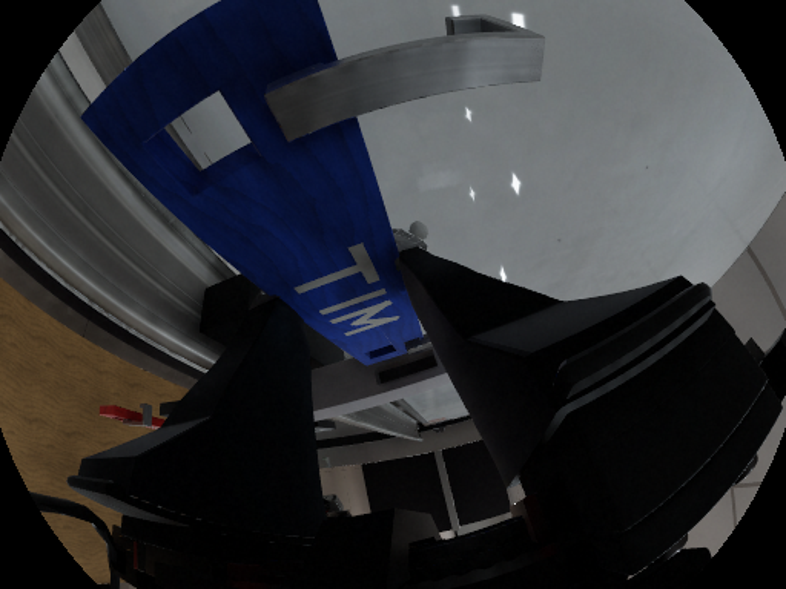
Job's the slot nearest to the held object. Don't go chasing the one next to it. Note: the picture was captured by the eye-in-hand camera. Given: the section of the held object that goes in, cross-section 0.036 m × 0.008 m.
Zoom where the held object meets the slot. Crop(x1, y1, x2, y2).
crop(240, 180, 500, 440)
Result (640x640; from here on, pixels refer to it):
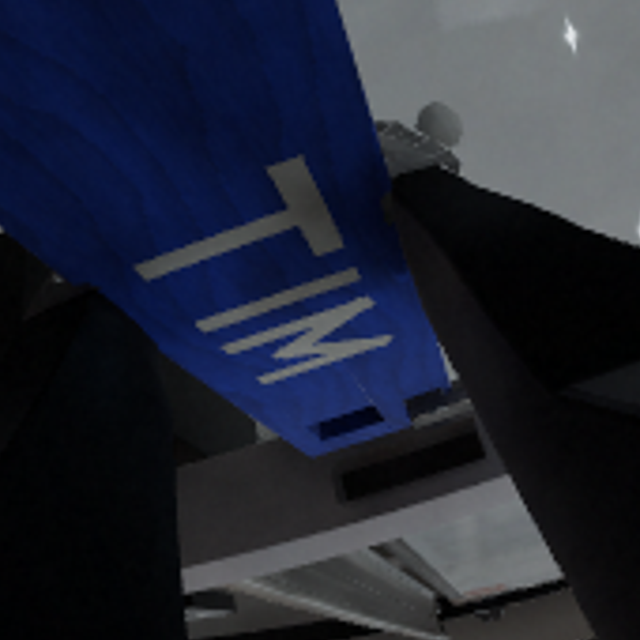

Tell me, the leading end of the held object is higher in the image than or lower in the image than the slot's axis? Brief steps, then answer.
Leading end at (378, 418), slot at (405, 460)
Gap along the axis ≈ 19.3 mm
Pushed straight in, it lands at (394, 441)
Its miss has a component of 20.5 px up in the image
Scale that way ≈ 3.75 px/mm
Offset = 20.5 / 3.75 = 5.5 mm
So: Higher

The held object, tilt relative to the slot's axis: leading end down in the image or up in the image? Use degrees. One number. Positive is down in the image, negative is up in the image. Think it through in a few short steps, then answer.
Leading end at (378, 418)
50 mm back along its center line: (326, 350)
If it were straight, that would be at (318, 329)
The difference has a component of 20.4 px down in the image
At about 5.46 px/mm, that's 20.4 / 5.46 = 3.7 mm
Its back end leans asin(3.7 / 50) = 4° that way, so its leading end points up in the image
So: -4

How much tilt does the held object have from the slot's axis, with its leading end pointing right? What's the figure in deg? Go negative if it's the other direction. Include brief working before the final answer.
Leading end at (378, 418)
50 mm back along its center line: (326, 350)
If it were straight, that would be at (318, 329)
The difference has a component of 8.8 px right
At about 5.77 px/mm, that's 8.8 / 5.77 = 1.5 mm
Its back end leans asin(1.5 / 50) = 2° that way, so its leading end points left
So: -2
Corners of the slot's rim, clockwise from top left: (327, 463), (473, 415), (487, 457), (337, 504)
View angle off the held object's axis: 17 degrees
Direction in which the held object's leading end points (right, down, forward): [0.18, 0.41, 0.90]
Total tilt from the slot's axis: 5 degrees
